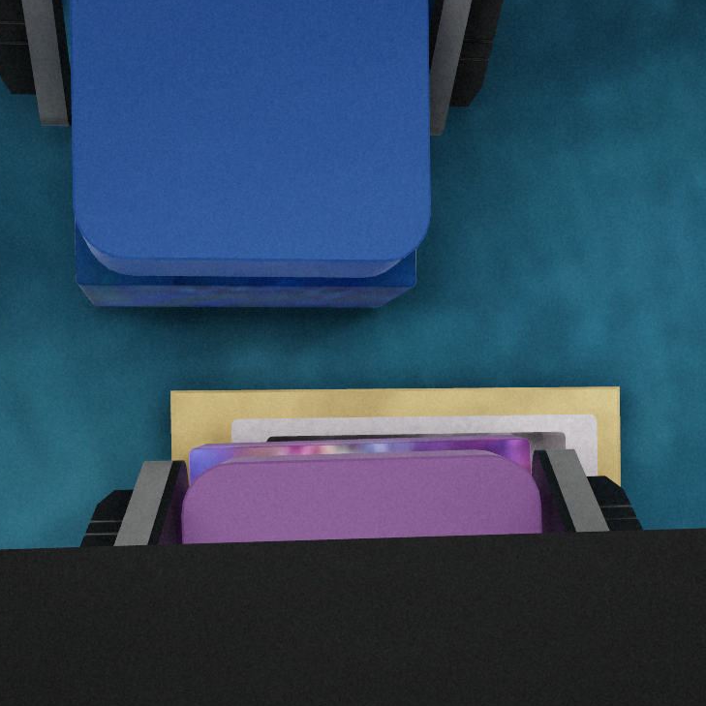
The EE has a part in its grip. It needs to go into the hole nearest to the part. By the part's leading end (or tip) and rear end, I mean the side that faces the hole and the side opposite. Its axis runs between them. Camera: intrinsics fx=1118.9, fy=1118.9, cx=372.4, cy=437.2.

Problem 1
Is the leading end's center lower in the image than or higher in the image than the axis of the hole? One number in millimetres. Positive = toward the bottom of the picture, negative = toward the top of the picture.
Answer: 0.4

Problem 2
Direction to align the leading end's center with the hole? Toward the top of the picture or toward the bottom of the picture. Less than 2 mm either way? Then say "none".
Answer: none

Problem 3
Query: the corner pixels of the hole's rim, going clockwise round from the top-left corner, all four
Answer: (266,436), (565,431), (567,584), (268,596)

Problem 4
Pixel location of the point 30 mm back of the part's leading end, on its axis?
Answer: (362,536)

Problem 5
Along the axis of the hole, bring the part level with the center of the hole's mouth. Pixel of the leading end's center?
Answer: (355,515)

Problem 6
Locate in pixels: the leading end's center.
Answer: (361,518)

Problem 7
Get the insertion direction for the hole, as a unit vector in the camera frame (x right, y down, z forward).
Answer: [-0.17, -0.01, 0.99]

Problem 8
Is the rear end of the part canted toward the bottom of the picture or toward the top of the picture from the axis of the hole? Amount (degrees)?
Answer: down, 1 degree

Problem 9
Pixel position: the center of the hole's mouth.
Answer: (420,512)

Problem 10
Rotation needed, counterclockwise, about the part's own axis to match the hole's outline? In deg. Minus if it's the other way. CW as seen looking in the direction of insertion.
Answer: -1

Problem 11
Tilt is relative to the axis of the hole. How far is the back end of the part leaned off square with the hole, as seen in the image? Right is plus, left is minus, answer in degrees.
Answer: -9°

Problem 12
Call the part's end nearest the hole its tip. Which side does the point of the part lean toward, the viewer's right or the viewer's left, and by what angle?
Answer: The viewer's right, 9°

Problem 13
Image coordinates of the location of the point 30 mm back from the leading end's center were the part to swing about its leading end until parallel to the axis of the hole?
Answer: (389,533)

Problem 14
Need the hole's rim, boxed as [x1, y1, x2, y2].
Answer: [266, 431, 567, 596]

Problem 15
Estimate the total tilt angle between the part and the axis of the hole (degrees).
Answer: 9 degrees
